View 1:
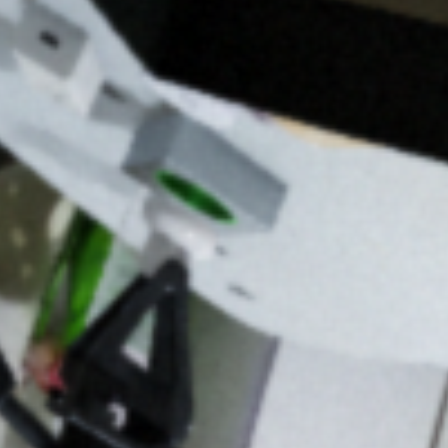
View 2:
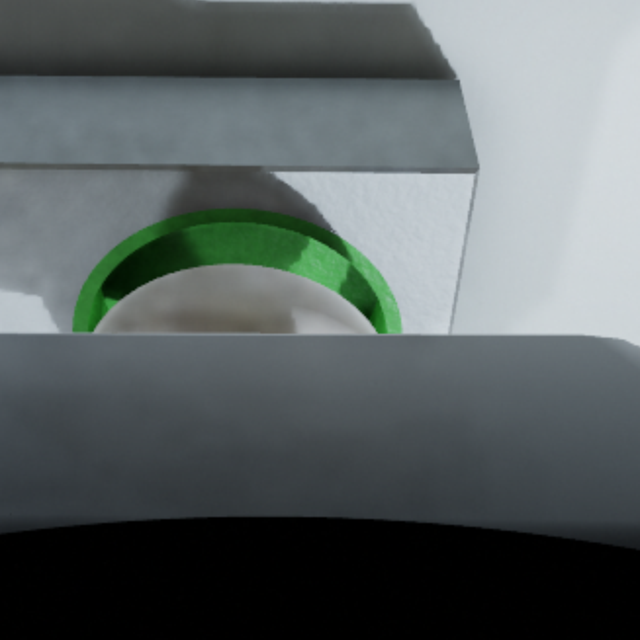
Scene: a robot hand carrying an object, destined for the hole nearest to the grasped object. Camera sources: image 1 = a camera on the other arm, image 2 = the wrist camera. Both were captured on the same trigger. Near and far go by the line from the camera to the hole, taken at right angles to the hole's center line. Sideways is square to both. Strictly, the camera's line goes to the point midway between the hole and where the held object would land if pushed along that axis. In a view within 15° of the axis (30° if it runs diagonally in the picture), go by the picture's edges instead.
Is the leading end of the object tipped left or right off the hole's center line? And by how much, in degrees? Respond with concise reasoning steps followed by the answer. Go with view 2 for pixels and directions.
Leading end at (236, 386)
10 mm back along its center line: (234, 429)
If it were straight, that would be at (234, 430)
The difference has a component of 0.1 px left
At about 6.42 px/mm, that's 0.1 / 6.42 = 0.0 mm
Its rear end leans asin(0.0 / 10) = 0° that way
Answer: 0°

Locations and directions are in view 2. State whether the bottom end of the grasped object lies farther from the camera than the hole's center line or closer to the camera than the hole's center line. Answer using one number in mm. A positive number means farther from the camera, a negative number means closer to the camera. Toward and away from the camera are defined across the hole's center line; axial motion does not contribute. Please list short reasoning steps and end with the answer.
View 2: leading end at (236, 386), hole at (237, 345)
View 1: leading end at (182, 217), hole at (195, 197)
Let g be the gap along the axis, d the offset away from view 2's camera, and s the offset to the right in view 2
s ≈ 0.2 mm
In view 2 it looks 6.7 mm out along the axis: 0.66 g + 0.75 d = 6.7
In view 1 it looks 13.1 mm out along the axis: 0.98 g + 0.07 d - 0.19 s = 13.1
Solving: g = 13.6 mm, d = -3.1 mm
Answer: -3.1

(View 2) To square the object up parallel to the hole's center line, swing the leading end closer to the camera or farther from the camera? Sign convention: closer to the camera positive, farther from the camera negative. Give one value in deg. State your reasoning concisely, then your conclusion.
Leading end at (236, 386)
10 mm back along its center line: (234, 429)
If it were straight, that would be at (234, 430)
The difference has a component of 0.7 px closer to the camera
At about 4.44 px/mm, that's 0.7 / 4.44 = 0.2 mm
Its rear end leans asin(0.2 / 10) = 1° that way, so its leading end points farther from the camera
Answer: 1
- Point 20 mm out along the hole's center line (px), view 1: (182, 231)
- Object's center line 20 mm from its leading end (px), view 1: (168, 252)
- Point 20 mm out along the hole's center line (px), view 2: (233, 427)
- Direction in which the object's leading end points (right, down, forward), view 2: [0.03, -0.69, 0.72]
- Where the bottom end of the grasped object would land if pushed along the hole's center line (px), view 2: (238, 331)
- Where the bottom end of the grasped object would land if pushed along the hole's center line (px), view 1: (191, 194)
